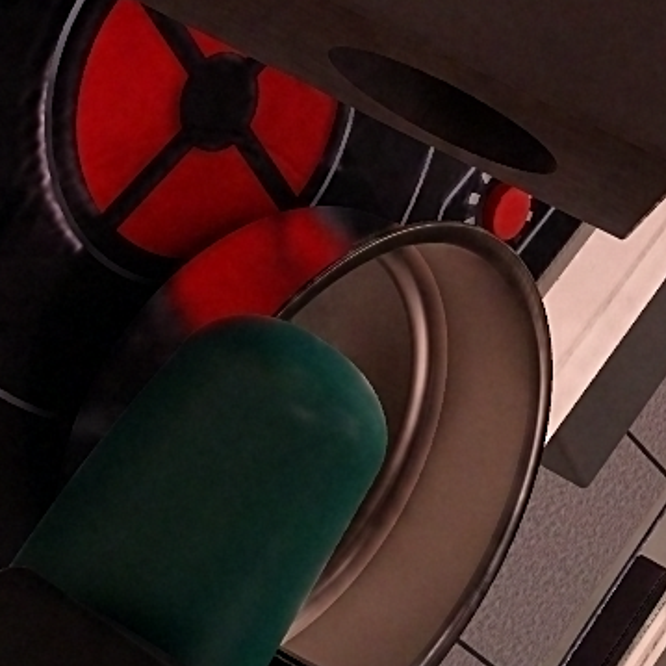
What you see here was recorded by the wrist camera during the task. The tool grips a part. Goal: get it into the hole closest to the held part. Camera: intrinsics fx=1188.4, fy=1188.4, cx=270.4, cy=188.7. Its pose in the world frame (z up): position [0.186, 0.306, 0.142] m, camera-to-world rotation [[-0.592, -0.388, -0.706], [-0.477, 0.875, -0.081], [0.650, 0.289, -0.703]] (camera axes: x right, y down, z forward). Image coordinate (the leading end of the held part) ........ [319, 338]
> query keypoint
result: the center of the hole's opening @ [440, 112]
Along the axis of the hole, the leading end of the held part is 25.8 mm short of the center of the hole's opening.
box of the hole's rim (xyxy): [328, 47, 557, 173]
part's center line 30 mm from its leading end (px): [157, 606]
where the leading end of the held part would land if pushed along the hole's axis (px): [442, 108]
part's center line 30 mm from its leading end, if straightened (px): [171, 615]
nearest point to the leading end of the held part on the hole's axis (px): [319, 337]

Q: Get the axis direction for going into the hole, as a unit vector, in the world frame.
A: [0.00, -1.00, 0.00]

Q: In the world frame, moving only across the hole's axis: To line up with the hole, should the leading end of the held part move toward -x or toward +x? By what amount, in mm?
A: -x, 1 mm

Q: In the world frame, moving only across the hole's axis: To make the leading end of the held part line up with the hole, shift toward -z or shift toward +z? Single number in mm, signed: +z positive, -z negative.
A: -1

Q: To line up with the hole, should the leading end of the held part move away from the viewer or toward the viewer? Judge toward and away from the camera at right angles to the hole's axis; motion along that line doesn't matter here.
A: away

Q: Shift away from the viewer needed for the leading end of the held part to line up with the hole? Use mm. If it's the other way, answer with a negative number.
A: 2

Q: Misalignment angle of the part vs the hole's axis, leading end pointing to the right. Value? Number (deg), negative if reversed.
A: 3

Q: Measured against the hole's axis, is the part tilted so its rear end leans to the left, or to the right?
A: left

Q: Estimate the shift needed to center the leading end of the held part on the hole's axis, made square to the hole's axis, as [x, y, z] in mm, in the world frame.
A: [-1.4, 0.0, -1.2]
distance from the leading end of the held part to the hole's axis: 2 mm
